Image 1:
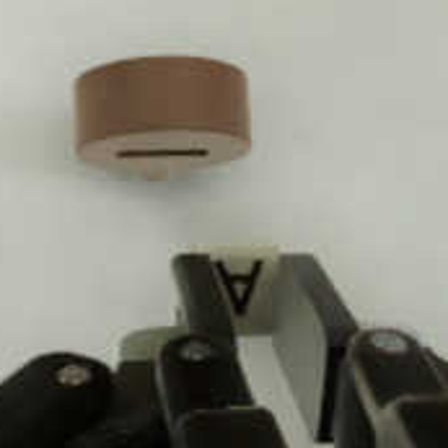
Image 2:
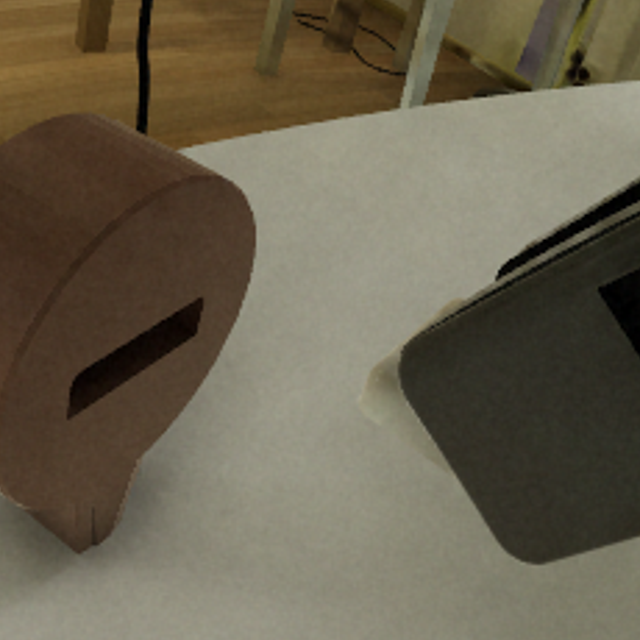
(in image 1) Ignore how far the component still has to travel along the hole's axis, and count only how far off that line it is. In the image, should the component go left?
Yes
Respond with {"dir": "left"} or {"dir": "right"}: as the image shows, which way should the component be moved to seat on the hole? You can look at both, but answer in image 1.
{"dir": "left"}
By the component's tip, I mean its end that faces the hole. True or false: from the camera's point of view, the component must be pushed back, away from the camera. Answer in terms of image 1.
True
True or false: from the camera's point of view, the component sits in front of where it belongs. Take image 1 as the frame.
True
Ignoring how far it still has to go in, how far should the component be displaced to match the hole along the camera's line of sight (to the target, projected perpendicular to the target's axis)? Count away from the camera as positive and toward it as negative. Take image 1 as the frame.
+6.8 mm
